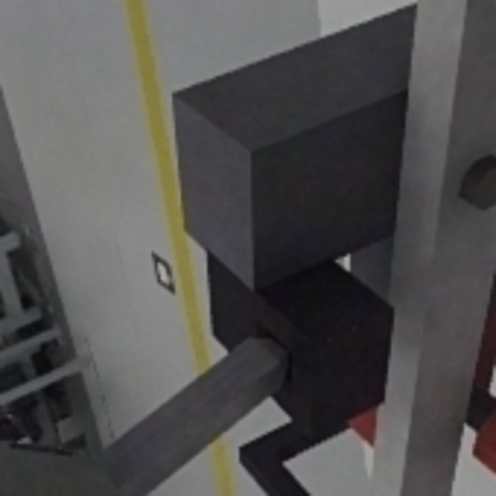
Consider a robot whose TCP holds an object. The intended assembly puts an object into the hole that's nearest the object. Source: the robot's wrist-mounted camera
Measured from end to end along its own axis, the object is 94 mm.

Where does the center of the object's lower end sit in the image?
(279, 351)
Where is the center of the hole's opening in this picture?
(273, 357)
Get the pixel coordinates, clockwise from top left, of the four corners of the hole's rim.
(257, 320), (290, 353), (289, 393), (258, 361)
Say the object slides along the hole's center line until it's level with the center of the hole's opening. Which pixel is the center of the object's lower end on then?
(288, 347)
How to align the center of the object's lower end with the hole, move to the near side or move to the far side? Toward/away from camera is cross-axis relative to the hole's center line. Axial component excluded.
Far side
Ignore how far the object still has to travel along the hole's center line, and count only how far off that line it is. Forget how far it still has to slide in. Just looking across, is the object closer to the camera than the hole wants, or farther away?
closer
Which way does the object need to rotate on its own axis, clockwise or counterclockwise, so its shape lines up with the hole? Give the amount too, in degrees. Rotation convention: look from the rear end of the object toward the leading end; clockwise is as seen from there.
Unclear from this view: probably between 20.0 degrees clockwise and 11.0 degrees counterclockwise. I'd look again from closer, or from another side.
